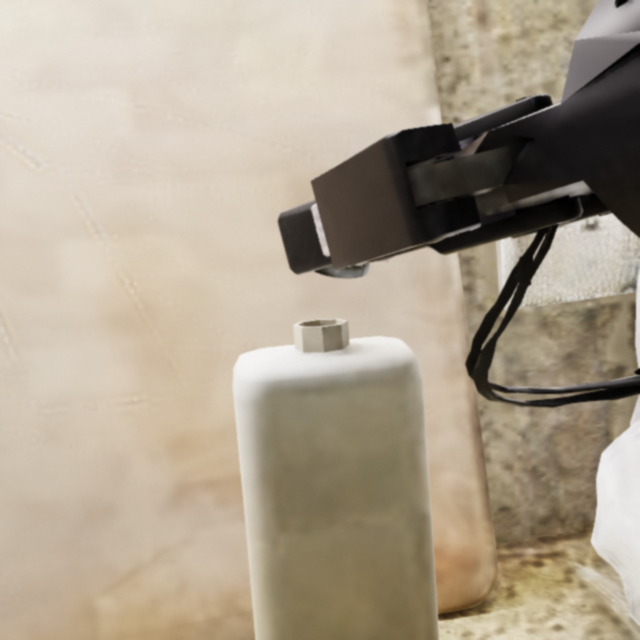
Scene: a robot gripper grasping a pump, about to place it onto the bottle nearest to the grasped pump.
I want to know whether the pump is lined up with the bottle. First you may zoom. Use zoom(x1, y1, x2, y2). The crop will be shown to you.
zoom(280, 230, 420, 370)
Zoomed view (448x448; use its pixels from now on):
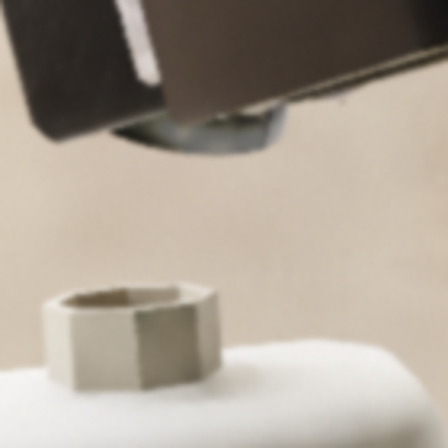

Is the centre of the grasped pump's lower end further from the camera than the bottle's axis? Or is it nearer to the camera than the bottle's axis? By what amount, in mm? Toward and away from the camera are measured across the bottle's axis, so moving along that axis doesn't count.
Unclear from this view: probably between 10 mm nearer and 1 mm further. A closer look or another angle would help.

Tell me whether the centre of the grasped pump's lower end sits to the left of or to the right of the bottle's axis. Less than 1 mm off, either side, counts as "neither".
right

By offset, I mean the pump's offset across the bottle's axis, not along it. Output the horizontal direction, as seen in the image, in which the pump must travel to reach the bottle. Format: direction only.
left

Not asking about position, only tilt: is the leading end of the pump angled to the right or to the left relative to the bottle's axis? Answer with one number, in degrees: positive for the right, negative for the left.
-13

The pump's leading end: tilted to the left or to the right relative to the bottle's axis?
left

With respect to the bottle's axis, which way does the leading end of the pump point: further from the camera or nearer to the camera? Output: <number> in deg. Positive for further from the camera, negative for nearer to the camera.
+13

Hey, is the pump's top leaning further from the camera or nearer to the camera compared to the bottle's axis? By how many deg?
13° nearer
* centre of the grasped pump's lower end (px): (179, 117)
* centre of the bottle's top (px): (129, 297)
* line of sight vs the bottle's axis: 82°
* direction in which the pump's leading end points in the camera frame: [-0.16, 0.92, 0.35]
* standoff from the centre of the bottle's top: 20 mm
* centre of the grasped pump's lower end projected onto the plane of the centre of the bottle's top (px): (193, 300)
